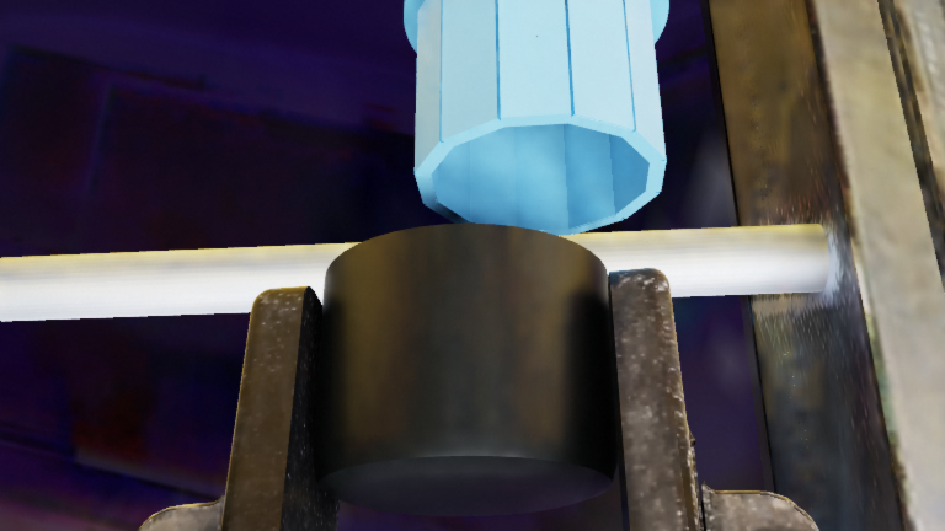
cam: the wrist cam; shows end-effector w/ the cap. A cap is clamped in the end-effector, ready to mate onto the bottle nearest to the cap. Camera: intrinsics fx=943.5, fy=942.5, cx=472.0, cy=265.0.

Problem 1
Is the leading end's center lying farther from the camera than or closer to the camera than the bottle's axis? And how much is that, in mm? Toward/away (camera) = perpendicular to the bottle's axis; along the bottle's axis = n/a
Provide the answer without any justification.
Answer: 10.1 mm farther
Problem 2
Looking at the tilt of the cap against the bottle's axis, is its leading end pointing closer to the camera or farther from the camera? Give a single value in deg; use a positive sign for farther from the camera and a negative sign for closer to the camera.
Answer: -0.6
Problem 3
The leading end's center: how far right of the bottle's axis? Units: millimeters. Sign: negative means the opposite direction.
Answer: -9.9
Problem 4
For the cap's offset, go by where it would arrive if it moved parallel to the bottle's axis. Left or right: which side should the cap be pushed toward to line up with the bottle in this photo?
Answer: right
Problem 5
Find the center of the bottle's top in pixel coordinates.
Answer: (540, 184)
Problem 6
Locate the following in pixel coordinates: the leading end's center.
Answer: (466, 284)
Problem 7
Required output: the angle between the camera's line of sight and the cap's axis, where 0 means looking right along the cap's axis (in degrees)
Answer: 67.5
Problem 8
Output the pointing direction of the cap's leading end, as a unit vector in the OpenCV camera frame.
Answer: [-0.01, -0.92, 0.40]
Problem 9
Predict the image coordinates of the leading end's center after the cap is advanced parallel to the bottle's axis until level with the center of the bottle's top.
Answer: (466, 221)
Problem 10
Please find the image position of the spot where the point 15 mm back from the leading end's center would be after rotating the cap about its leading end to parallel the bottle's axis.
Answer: (466, 393)
